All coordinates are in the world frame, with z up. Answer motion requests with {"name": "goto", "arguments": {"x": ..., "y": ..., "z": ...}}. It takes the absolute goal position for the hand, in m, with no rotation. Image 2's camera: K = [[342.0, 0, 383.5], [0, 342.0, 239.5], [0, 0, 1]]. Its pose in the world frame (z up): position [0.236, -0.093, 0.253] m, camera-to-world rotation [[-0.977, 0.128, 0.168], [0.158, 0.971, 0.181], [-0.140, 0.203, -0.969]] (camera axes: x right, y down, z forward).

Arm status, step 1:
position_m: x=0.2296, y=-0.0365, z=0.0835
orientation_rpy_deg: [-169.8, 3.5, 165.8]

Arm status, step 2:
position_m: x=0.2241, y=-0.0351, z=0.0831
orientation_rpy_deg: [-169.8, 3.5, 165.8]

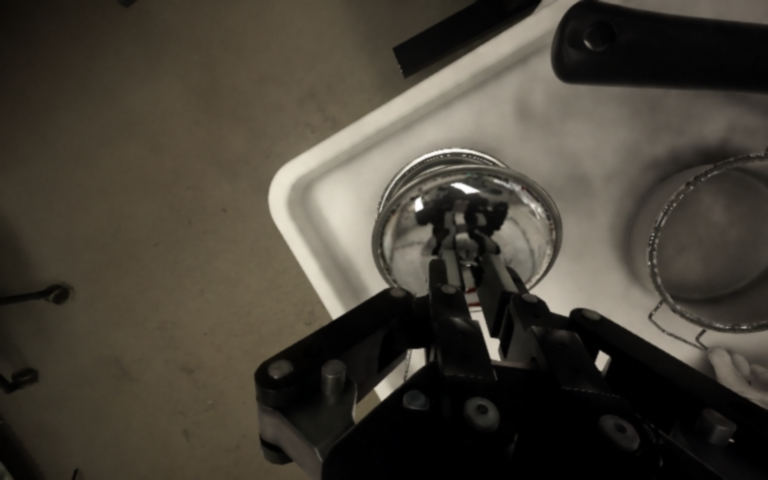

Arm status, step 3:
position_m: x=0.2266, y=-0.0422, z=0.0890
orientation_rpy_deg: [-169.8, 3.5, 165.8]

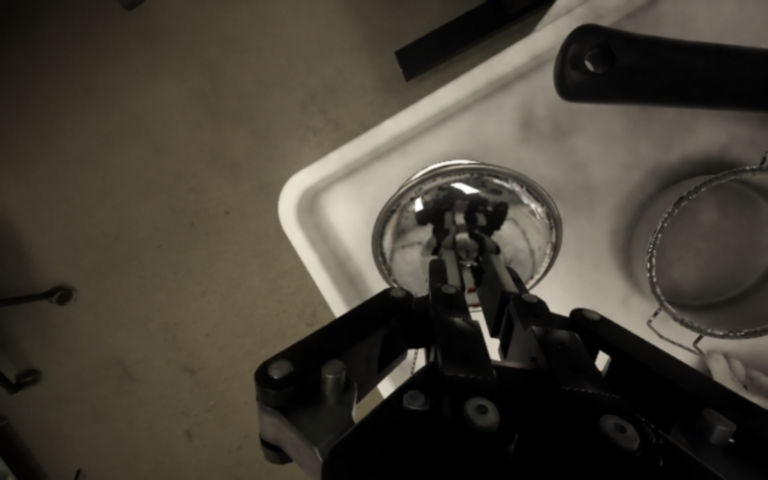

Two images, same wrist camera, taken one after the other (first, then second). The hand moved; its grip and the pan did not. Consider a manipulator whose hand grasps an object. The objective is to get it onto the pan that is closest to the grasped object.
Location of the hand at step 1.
x=0.2296, y=-0.0365, z=0.0835
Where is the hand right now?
x=0.2266, y=-0.0422, z=0.0890
